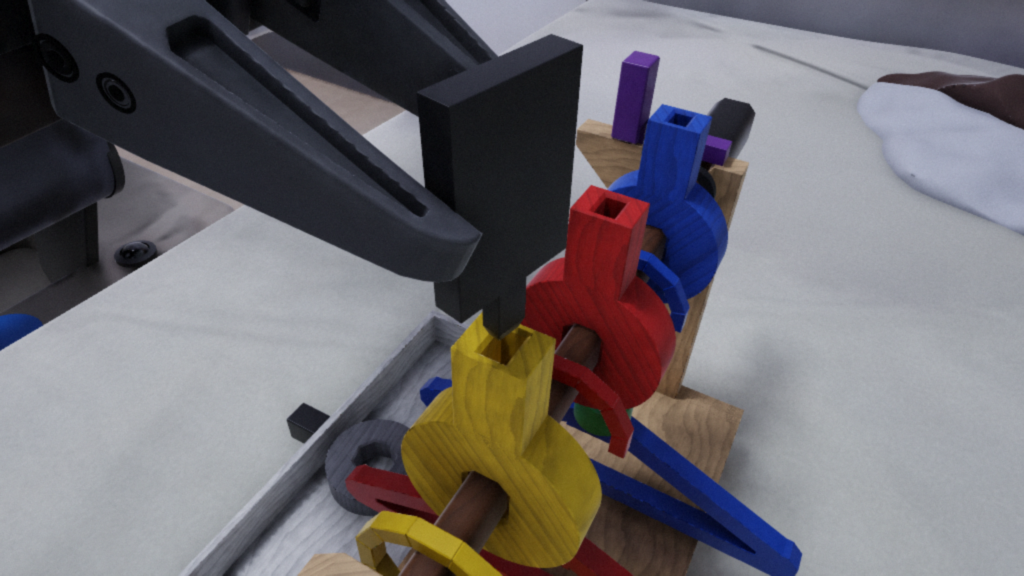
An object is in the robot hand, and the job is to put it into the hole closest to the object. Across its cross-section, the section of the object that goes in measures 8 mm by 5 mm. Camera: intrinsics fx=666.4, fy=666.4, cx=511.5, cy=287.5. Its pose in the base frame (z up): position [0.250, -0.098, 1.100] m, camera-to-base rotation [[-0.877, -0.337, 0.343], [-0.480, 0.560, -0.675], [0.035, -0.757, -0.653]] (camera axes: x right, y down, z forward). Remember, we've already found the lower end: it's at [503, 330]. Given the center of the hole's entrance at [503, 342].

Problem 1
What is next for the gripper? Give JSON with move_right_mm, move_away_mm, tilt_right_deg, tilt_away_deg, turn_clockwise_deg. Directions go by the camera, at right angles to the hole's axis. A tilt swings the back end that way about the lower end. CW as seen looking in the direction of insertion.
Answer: {"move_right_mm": 0.1, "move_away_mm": -0.5, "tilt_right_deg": 1, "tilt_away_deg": 1, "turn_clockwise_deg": -14}

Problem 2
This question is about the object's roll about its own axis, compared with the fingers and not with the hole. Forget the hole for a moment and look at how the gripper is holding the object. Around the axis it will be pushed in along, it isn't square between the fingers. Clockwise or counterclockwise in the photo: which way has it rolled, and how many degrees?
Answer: clockwise, 14.8 degrees

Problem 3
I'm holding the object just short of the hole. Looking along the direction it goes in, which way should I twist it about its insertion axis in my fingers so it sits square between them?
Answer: Counterclockwise

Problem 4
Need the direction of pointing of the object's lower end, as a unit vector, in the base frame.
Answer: [-0.01, -0.03, -1.00]

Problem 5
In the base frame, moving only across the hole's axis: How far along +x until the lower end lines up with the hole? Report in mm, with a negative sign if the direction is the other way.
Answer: -0.3

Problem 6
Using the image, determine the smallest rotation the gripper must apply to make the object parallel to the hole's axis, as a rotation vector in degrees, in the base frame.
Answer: [2, -1, 0]

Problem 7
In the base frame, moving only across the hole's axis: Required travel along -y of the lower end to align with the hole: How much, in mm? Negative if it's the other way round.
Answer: -0.4
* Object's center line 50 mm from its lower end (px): [505, 108]
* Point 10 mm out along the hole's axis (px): [505, 307]
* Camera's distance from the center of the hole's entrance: 14.1 cm

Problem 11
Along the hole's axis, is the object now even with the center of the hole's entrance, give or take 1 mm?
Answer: No
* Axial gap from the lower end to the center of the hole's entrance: 3.2 mm
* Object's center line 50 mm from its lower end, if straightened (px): [512, 106]
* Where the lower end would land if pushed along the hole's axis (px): [503, 341]
